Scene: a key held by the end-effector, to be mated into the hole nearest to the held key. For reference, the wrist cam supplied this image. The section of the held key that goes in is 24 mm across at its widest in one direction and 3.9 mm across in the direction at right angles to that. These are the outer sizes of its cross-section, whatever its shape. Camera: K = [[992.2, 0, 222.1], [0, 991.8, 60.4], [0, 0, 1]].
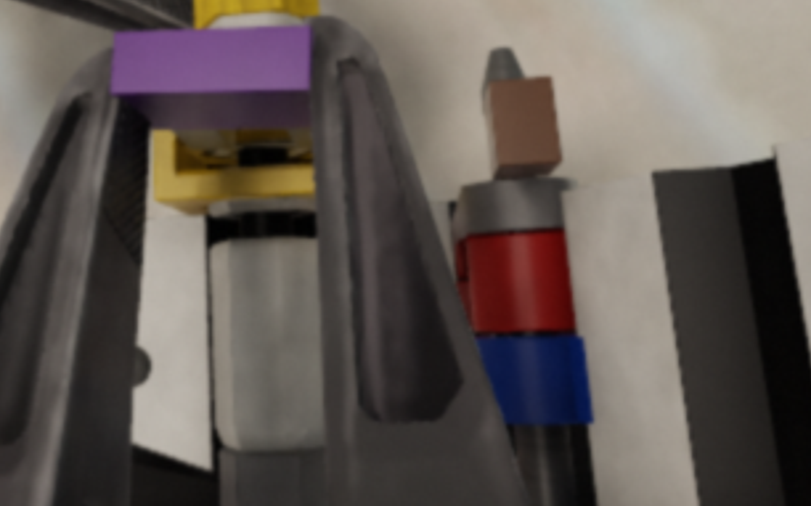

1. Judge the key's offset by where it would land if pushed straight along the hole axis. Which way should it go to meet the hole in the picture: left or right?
Left
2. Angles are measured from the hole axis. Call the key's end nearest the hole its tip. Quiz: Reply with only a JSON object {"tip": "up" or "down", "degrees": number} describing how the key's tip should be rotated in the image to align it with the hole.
{"tip": "up", "degrees": 3.5}
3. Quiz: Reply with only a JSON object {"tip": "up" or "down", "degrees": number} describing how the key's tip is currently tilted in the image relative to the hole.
{"tip": "down", "degrees": 3.5}
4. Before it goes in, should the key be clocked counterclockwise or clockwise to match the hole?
counterclockwise
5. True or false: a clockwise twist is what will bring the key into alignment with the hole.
False
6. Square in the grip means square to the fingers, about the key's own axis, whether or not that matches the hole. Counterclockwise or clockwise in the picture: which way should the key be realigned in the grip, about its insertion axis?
counterclockwise
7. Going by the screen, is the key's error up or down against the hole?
The error is up on the screen.
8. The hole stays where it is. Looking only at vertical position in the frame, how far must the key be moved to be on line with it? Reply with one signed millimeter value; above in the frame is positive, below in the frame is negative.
-0.8 mm
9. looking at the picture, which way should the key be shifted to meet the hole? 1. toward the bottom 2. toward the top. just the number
1
